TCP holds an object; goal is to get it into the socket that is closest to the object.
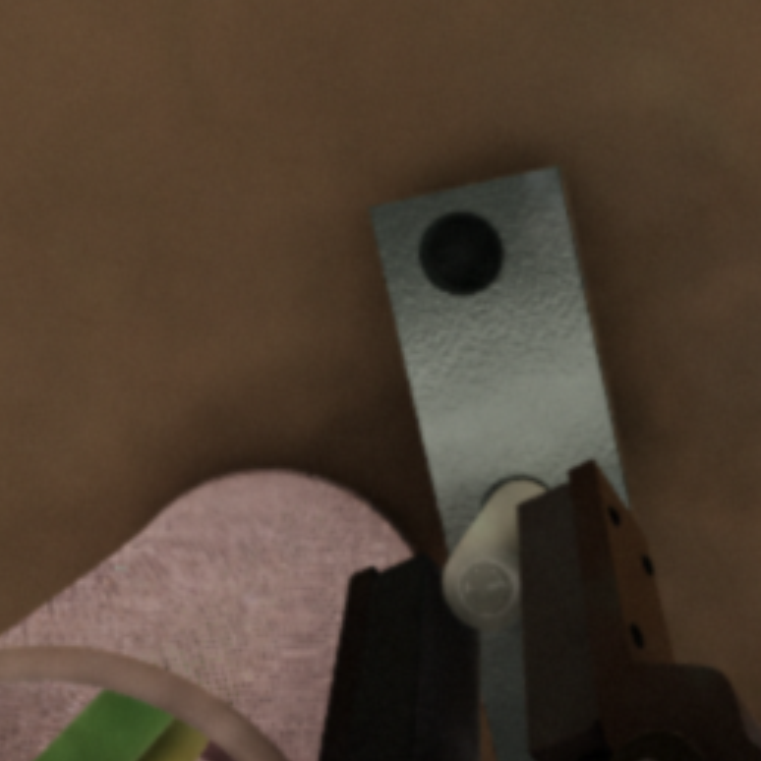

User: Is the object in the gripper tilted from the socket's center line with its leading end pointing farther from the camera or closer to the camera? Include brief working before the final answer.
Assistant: If it were straight, the object would be seen about 21° from end-on
It's seen about 19° from end-on
Its tail end leans 21 - 19 = 2° closer to the camera, so its leading end points farther from the camera
Answer: Farther
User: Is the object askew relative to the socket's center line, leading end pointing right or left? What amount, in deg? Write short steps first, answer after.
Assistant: Leading end at (523, 516)
30 mm back along its center line: (495, 568)
If it were straight, that would be at (510, 579)
The difference has a component of 16.8 px left
At about 5.86 px/mm, that's 16.8 / 5.86 = 2.9 mm
Its tail end leans asin(2.9 / 30) = 6° that way, so its leading end points right
Answer: Right, 6 deg
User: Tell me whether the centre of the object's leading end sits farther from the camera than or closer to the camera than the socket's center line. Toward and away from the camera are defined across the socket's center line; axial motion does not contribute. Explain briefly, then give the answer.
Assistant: Leading end at (523, 516), socket at (519, 515)
Gap along the axis ≈ 8.8 mm
Pushed straight in, it lands at (526, 501)
Its miss has a component of 14.7 px closer to the camera
Scale that way ≈ 4.52 px/mm
Offset = 14.7 / 4.52 = 3.3 mm
Answer: Closer
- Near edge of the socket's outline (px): (527, 476)
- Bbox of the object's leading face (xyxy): [486, 479, 560, 553]
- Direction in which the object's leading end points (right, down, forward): [0.14, -0.04, 0.99]
